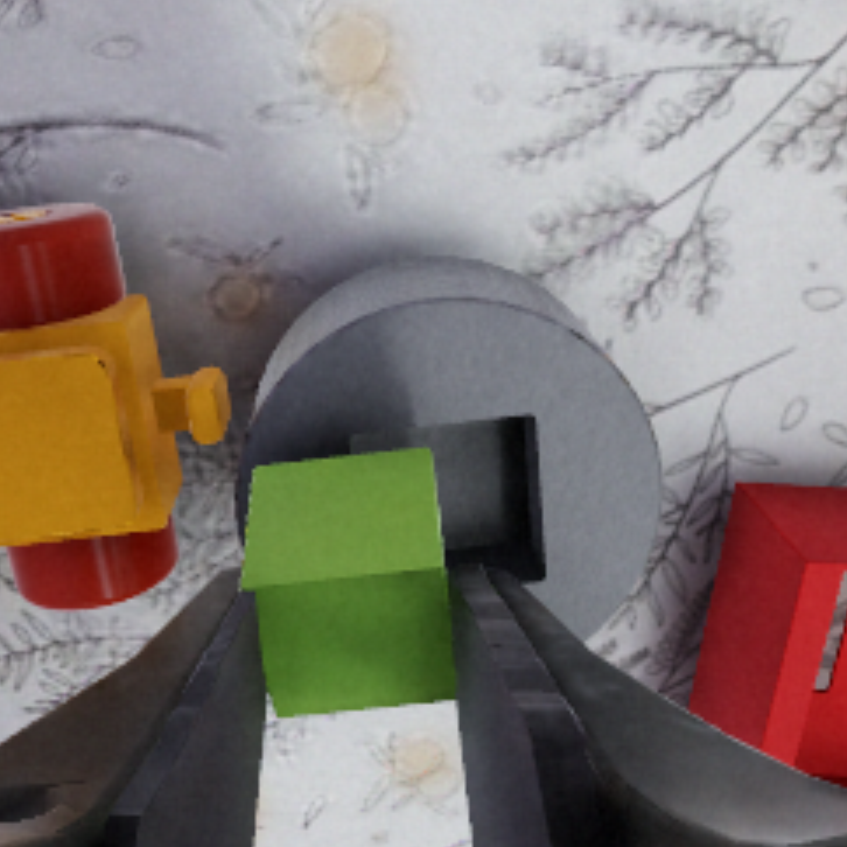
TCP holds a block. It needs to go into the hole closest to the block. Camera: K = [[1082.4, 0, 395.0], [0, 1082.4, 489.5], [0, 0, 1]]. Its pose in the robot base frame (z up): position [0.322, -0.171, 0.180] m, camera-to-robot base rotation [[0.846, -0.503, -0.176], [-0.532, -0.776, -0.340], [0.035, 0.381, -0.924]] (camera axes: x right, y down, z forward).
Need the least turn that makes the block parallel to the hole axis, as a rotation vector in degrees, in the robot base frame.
[-14, 8, 0]
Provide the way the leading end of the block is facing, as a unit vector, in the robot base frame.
[0.14, 0.23, -0.96]
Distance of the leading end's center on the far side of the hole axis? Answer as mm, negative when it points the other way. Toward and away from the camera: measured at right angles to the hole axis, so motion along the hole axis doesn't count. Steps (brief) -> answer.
Leading end at (353,522), hole at (450,510)
Gap along the axis ≈ 4.4 mm
Pushed straight in, it lands at (353,510)
Its miss has a component of 9.9 px nearer to the camera
Scale that way ≈ 6.14 px/mm
Offset = 9.9 / 6.14 = 1.6 mm
=> -1.6
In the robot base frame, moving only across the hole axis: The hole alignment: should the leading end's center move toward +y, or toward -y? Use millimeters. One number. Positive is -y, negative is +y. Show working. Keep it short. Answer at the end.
Move to the right ≈ 14.4 mm, along [0.89, -0.45, 0.00]
Move further from the camera ≈ 1.6 mm, along [-0.45, -0.89, 0.00]
y: 14.4 × -0.45 + 1.6 × -0.89 = -7.9 mm
=> 7.9
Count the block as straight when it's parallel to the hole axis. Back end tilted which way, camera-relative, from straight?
Away from the camera.
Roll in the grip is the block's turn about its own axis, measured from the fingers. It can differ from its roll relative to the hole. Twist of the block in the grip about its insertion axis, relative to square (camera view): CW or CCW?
CCW
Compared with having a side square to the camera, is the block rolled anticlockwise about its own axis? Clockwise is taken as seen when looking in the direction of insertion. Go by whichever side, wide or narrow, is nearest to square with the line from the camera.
Yes
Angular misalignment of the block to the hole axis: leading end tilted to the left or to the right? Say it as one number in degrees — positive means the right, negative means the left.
1
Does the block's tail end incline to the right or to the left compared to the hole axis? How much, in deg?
1° left
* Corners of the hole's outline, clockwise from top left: (348,435), (536,413), (546,581), (370,601)
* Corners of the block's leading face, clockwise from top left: (251,463), (431,443), (446,575), (283,593)
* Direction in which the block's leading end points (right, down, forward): [-0.04, -0.62, 0.78]
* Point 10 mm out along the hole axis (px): (456,538)
